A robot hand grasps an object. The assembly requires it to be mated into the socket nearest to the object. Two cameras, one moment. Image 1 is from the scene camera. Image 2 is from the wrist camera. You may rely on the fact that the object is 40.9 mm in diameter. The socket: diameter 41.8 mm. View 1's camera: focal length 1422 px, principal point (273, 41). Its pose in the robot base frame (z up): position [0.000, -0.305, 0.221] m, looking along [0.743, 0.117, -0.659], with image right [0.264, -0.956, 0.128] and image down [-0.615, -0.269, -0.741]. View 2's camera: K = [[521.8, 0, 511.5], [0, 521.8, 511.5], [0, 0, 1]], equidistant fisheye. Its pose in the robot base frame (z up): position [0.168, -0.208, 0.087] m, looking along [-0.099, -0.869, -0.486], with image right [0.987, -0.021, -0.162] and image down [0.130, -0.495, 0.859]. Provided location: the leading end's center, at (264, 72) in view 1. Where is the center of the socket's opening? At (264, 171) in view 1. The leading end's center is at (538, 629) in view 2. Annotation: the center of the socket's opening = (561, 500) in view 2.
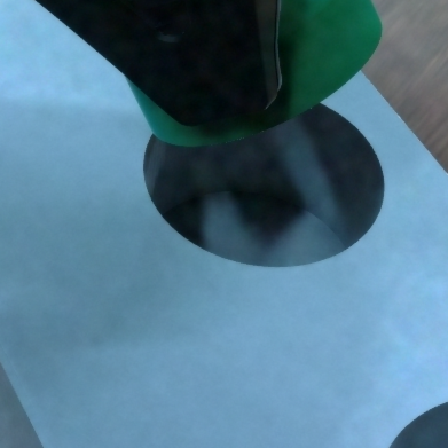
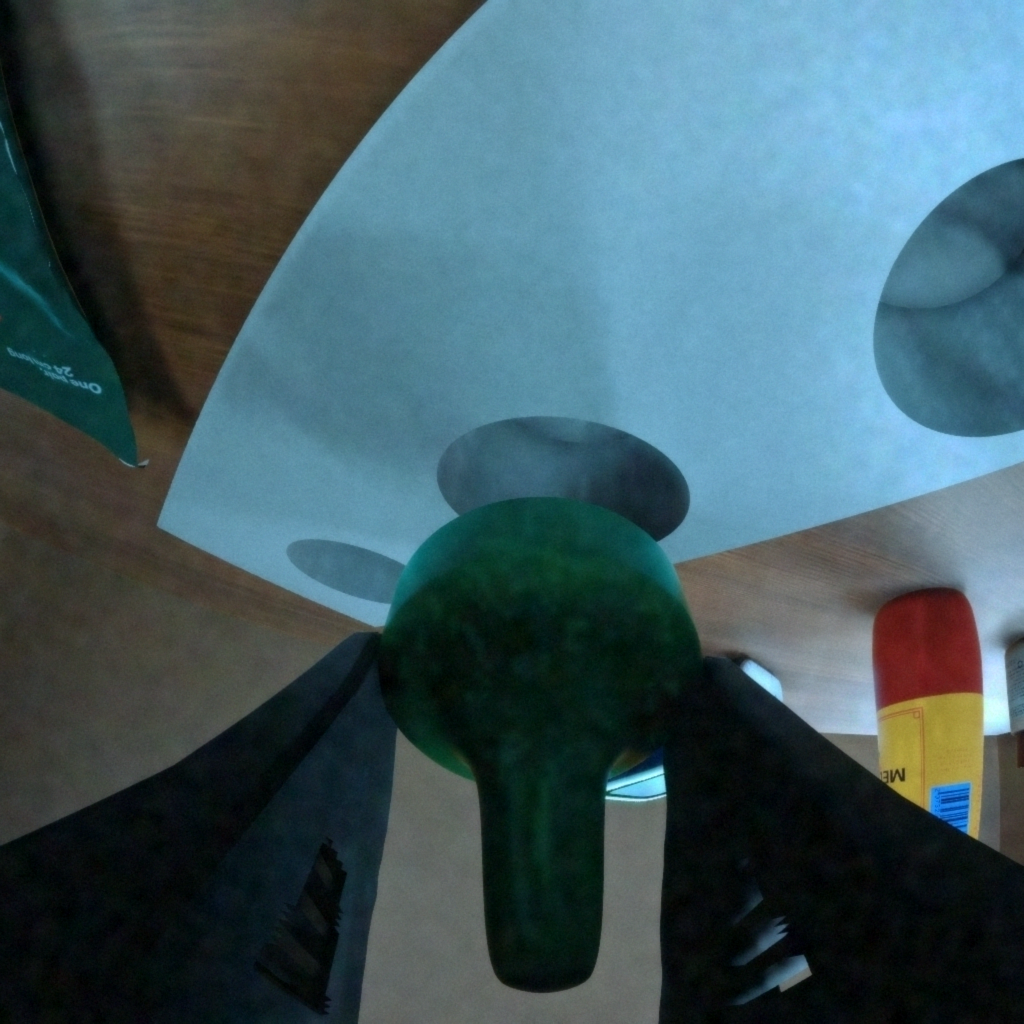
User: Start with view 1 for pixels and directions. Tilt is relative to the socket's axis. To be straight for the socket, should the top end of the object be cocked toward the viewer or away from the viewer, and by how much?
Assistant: Toward the viewer, 14°
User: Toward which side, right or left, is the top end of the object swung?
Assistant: left
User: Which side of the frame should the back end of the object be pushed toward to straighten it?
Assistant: Right
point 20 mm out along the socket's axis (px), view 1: (280, 88)
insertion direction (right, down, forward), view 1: [-0.13, 0.74, 0.66]
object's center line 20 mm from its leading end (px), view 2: (540, 741)
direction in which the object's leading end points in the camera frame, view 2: [0.03, -0.44, 0.90]
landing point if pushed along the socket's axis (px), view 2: (559, 490)
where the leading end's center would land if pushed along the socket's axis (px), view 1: (248, 169)
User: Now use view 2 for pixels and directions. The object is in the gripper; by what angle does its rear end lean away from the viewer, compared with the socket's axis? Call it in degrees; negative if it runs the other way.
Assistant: -34
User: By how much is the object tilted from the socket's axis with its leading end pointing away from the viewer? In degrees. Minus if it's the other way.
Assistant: 34
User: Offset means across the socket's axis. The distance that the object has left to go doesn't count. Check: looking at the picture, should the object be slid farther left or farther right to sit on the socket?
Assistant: Farther right
